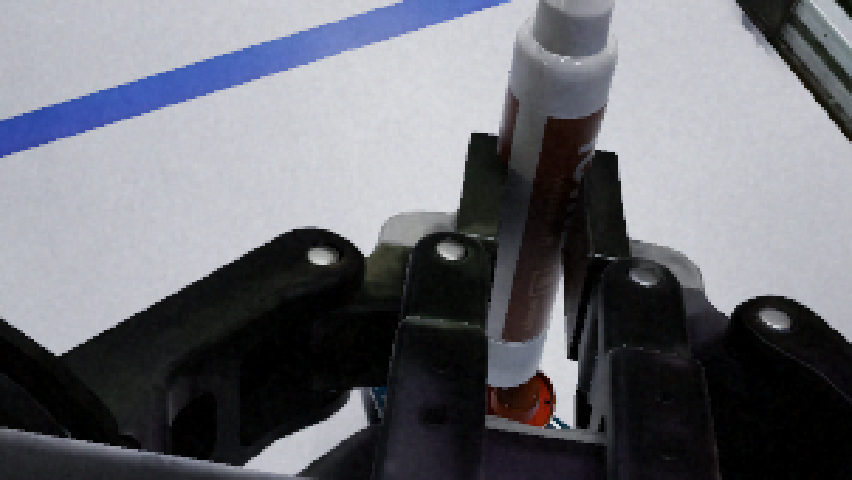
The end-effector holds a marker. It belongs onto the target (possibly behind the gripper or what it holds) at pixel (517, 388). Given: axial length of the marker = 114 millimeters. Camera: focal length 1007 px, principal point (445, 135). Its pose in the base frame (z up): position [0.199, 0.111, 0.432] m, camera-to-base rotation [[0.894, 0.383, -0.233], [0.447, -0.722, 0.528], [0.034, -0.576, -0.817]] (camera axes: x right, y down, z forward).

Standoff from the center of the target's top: 4.0 mm
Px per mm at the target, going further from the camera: 4.2
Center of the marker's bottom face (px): (501, 353)
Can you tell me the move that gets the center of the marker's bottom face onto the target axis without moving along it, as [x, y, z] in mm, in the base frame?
[6.5, -4.4, 0.0]
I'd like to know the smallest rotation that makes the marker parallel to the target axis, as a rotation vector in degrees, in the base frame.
[11, 2, 0]
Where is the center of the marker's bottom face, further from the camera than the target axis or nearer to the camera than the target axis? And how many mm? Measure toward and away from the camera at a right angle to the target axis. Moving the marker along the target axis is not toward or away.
5.7 mm further
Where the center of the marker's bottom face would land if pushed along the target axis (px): (499, 360)
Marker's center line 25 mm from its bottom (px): (515, 285)
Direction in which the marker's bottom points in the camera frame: [-0.08, 0.72, 0.69]
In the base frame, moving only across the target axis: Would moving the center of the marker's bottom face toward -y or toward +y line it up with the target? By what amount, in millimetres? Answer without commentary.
4.4 mm -y
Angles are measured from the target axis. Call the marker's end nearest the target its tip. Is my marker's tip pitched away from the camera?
No.
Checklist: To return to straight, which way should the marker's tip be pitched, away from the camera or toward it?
The tip should be pitched 11° away from the camera.
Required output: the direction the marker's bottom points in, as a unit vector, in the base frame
[0.04, -0.19, -0.98]
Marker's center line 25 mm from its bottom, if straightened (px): (510, 304)
